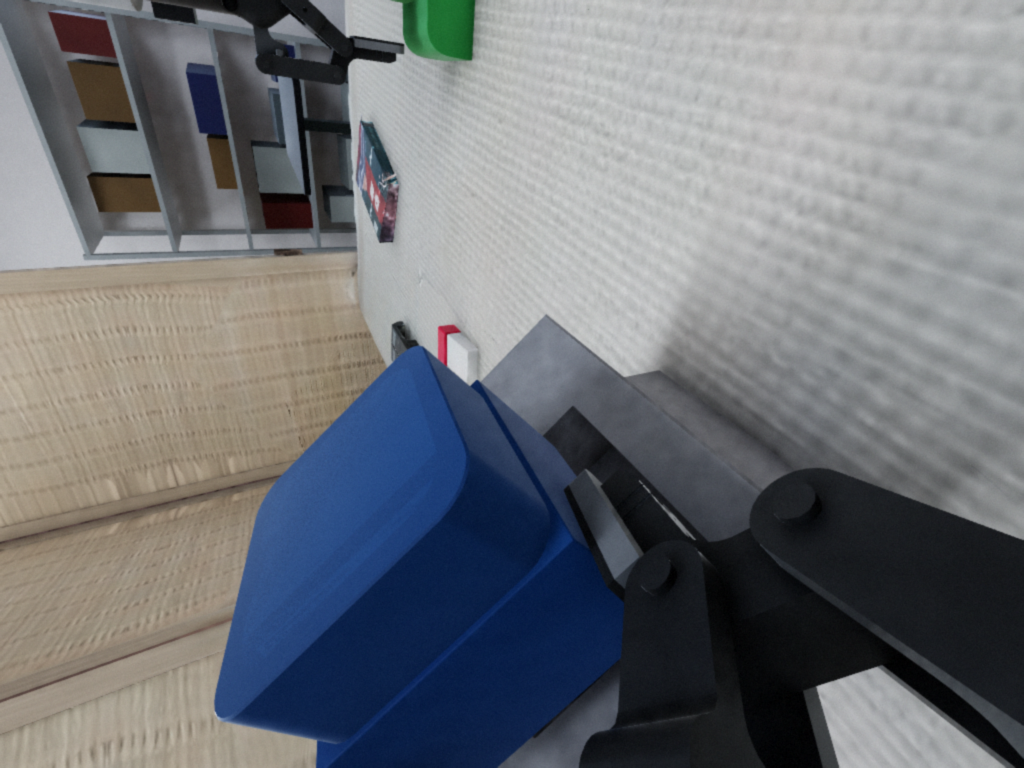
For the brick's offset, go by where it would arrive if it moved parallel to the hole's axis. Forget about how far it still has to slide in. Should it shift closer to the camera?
Yes
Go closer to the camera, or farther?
Closer.
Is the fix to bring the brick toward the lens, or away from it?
Toward the lens, 4 mm.
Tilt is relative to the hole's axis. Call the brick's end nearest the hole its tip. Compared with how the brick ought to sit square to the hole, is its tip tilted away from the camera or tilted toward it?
Toward it
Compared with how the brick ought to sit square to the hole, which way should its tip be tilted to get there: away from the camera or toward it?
Away from the camera
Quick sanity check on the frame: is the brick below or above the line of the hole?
Below
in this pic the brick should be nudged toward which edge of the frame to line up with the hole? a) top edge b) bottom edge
a
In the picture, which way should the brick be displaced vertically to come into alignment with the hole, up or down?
Up
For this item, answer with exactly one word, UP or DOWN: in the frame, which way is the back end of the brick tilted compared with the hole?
UP
